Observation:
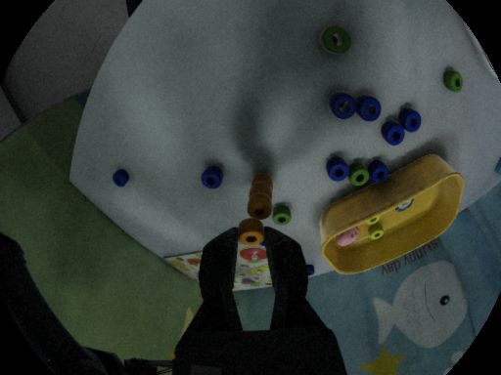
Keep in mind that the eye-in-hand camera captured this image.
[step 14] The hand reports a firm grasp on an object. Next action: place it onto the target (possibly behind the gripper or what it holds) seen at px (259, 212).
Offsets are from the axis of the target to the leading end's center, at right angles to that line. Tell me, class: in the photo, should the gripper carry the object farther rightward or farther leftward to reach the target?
It should carry it farther rightward.
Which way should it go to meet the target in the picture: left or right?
Right
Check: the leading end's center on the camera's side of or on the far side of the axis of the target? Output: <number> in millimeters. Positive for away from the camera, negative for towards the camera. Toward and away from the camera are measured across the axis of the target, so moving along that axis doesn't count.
9.3
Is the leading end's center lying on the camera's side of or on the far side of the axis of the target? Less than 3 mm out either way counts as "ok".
Far side
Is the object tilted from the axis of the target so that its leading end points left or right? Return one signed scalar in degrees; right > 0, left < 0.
-7
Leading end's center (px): (250, 225)
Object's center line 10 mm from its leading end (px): (251, 232)
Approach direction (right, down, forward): [0.10, -0.64, 0.76]
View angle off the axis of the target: 47°
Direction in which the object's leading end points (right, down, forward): [-0.03, -0.63, 0.77]
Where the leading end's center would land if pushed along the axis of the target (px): (251, 217)
